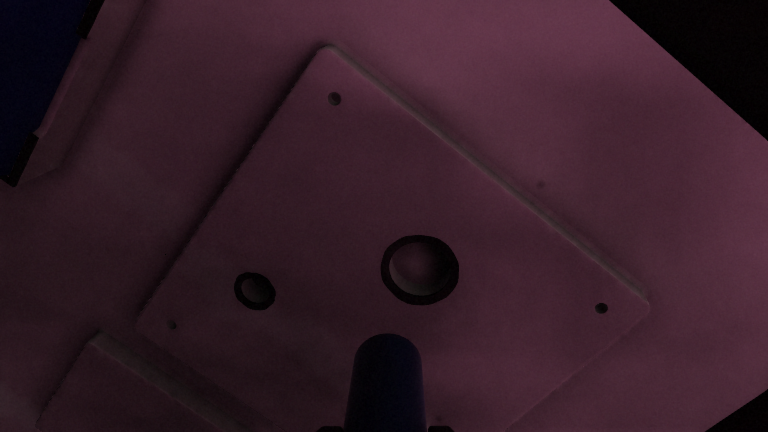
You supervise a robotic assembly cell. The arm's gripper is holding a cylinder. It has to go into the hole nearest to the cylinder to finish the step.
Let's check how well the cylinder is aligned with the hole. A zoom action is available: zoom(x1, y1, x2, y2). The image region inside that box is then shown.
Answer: zoom(240, 112, 560, 432)
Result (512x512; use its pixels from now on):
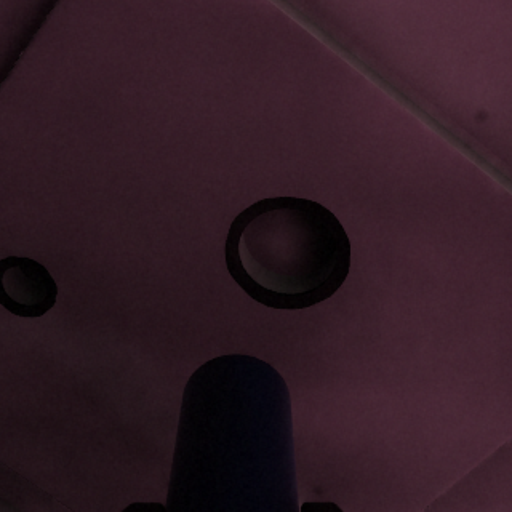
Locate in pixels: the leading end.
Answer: [236, 402]
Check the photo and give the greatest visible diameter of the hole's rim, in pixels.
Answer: 99 px
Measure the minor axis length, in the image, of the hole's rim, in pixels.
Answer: 86 px
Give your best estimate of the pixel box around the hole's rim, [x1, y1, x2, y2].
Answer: [238, 209, 336, 296]
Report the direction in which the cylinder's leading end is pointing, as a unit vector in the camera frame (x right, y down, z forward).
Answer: [0.02, -0.25, 0.97]
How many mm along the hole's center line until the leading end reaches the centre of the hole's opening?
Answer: 29.4 mm
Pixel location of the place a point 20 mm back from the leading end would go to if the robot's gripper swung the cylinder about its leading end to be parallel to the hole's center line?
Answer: [215, 500]
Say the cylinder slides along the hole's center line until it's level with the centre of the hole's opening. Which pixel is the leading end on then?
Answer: [258, 298]
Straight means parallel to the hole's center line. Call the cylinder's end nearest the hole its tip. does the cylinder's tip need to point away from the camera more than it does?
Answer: no
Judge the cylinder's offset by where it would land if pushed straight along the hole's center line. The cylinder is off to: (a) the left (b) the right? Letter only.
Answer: a
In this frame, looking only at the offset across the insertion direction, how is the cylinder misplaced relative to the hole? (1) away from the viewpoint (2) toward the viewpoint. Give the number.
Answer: 1
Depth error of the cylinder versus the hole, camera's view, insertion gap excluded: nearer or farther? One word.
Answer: farther
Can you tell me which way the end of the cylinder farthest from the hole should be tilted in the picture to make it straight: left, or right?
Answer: Left
